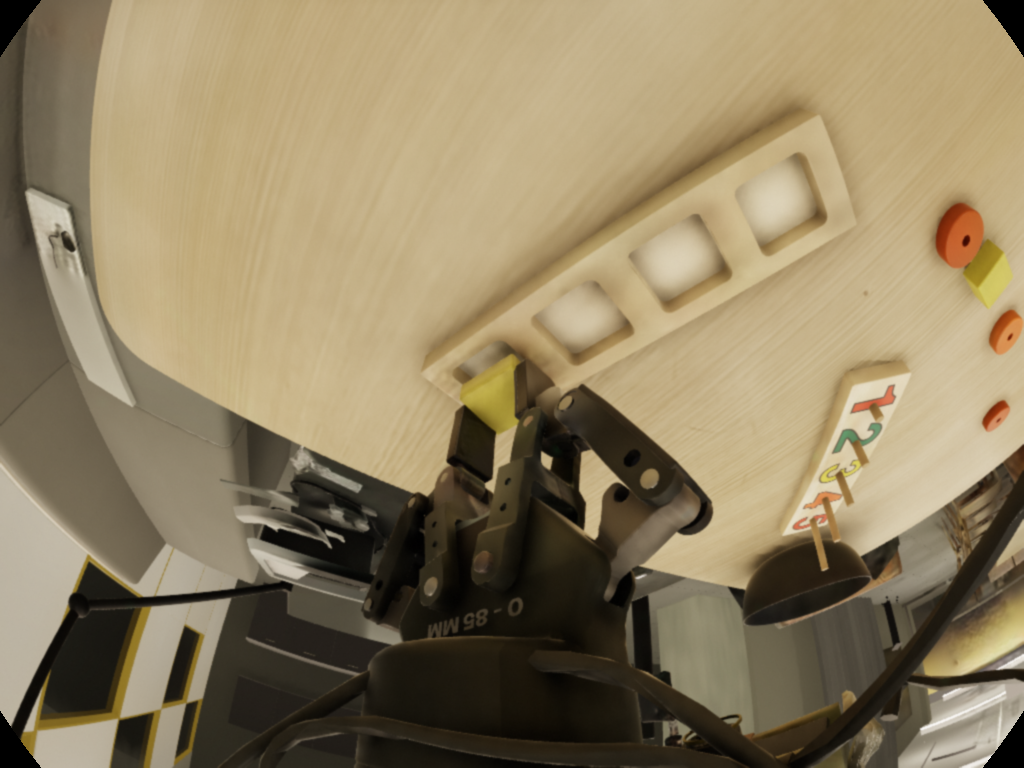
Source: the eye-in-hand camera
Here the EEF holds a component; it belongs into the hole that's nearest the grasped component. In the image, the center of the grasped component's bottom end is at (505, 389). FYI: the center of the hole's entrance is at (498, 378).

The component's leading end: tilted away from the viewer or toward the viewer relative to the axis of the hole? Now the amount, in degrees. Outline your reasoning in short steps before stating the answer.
Leading end at (505, 389)
10 mm back along its center line: (504, 402)
If it were straight, that would be at (503, 404)
The difference has a component of 1.9 px toward the viewer
At about 1.45 px/mm, that's 1.9 / 1.45 = 1.3 mm
Its rear end leans asin(1.3 / 10) = 7° that way, so its leading end points away from the viewer
Answer: 7 degrees away
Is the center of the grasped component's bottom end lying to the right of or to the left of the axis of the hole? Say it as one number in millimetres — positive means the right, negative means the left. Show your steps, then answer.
Leading end at (505, 389), hole at (498, 378)
Gap along the axis ≈ 5.8 mm
Pushed straight in, it lands at (506, 380)
Its miss has a component of 7.4 px to the right
Scale that way ≈ 2.03 px/mm
Offset = 7.4 / 2.03 = 3.6 mm
Answer: +3.6
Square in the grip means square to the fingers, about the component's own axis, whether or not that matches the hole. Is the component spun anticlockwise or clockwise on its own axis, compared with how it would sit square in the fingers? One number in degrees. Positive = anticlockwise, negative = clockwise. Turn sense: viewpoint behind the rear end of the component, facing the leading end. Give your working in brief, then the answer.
Across its leading end, its midline runs from (480, 404) to (531, 373)
Square in the fingers, that would run from (482, 405) to (529, 371)
So it's rolled about 6° clockwise
Answer: -6
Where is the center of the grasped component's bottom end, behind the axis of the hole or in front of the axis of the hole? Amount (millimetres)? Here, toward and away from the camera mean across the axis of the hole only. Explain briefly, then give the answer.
Leading end at (505, 389), hole at (498, 378)
Gap along the axis ≈ 5.8 mm
Pushed straight in, it lands at (506, 380)
Its miss has a component of 1.8 px away from the viewer
Scale that way ≈ 1.45 px/mm
Offset = 1.8 / 1.45 = 1.2 mm
Answer: 1.2 mm behind
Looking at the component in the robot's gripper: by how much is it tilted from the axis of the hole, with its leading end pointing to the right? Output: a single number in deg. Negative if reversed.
-2
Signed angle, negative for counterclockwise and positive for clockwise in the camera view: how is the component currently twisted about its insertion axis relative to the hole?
4°
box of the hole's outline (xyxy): [448, 337, 550, 412]
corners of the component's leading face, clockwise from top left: (460, 385), (512, 352), (549, 392), (498, 421)
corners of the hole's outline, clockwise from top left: (448, 373), (500, 337), (550, 382), (497, 412)
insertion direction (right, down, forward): [0.06, -0.70, 0.71]
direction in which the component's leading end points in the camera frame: [0.02, -0.60, 0.80]
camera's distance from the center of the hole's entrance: 20.6 cm
